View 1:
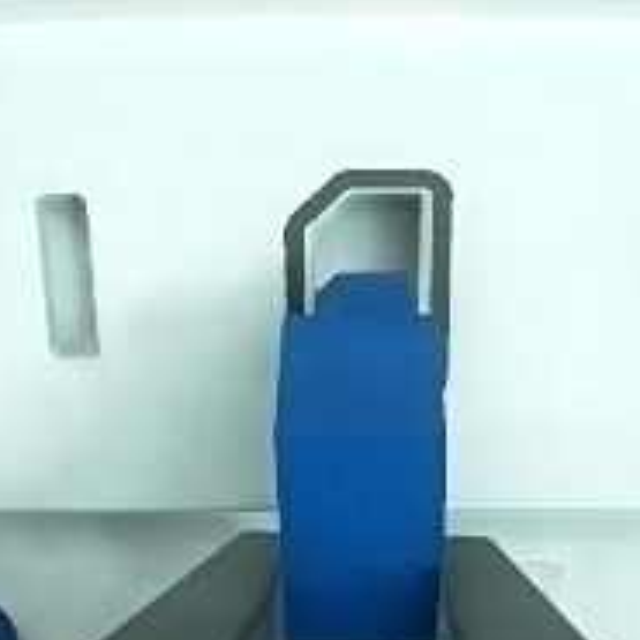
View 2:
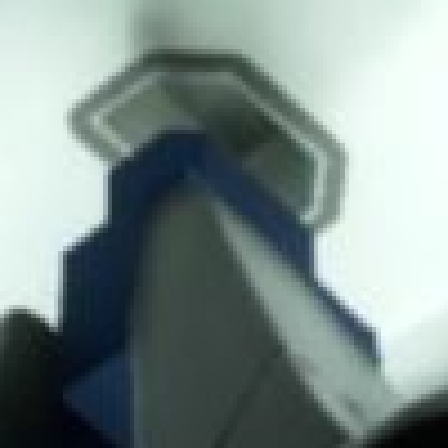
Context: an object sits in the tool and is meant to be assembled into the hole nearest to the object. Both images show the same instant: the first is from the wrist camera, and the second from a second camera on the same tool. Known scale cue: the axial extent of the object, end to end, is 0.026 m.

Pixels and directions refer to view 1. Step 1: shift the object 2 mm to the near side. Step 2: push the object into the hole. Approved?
No. Tilt the object's back end 4° to the near side, pivoting on its leading end. Then make that move, and slide it straight in.
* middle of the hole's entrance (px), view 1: x=368, y=289
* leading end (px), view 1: x=363, y=355
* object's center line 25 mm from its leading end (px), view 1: x=362, y=540
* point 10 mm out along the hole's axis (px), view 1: x=368, y=343
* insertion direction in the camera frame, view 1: [0.04, -0.59, 0.81]
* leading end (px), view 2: x=219, y=210
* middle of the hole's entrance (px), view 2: x=223, y=153
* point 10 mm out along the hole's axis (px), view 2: x=232, y=236
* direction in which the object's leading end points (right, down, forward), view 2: [-0.02, -0.53, 0.85]
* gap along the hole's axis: 9 mm
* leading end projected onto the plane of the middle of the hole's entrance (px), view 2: x=211, y=138
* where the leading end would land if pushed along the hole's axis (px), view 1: x=364, y=307
